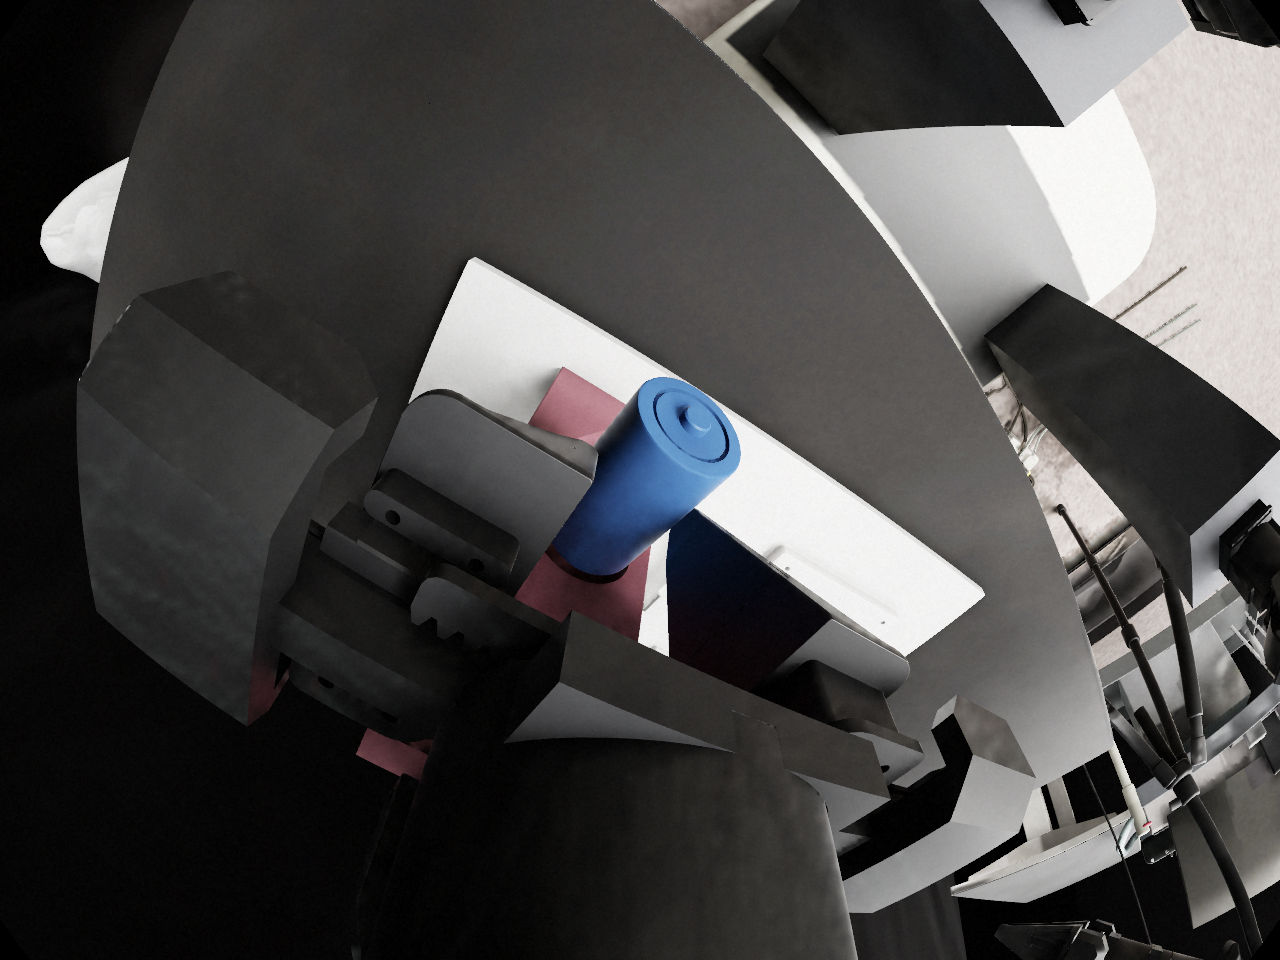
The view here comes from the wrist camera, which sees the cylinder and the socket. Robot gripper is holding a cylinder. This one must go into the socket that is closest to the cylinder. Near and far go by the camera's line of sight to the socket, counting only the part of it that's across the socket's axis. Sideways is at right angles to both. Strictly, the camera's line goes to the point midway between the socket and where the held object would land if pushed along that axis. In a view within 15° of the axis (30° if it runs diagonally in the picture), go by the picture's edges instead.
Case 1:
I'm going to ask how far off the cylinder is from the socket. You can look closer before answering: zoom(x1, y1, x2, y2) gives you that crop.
zoom(440, 280, 810, 650)
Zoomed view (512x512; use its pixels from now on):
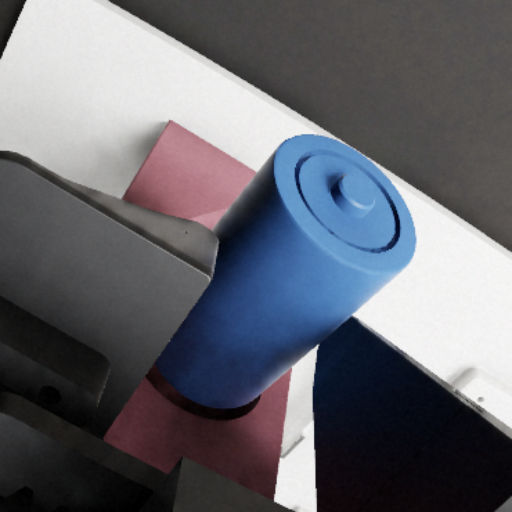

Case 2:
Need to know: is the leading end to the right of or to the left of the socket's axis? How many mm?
0.2 mm right

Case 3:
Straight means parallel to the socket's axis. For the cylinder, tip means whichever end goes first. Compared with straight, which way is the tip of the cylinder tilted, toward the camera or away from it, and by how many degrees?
Away from the camera, 10.1°

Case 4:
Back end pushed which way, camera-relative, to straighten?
Away from the camera.

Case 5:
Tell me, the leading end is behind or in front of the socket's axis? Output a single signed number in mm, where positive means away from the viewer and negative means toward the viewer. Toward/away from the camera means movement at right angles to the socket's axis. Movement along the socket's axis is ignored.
+0.4
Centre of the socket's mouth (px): (198, 357)
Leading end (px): (208, 346)
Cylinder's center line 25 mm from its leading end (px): (261, 291)
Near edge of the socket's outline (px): (166, 398)
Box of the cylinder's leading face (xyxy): [144, 287, 267, 410]
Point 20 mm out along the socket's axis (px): (240, 303)
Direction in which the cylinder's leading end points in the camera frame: [-0.52, 0.54, 0.66]
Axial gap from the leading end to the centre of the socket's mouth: 4.1 mm
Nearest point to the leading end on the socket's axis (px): (206, 347)
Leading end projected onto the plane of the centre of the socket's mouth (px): (200, 356)
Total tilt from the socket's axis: 10.7 deg
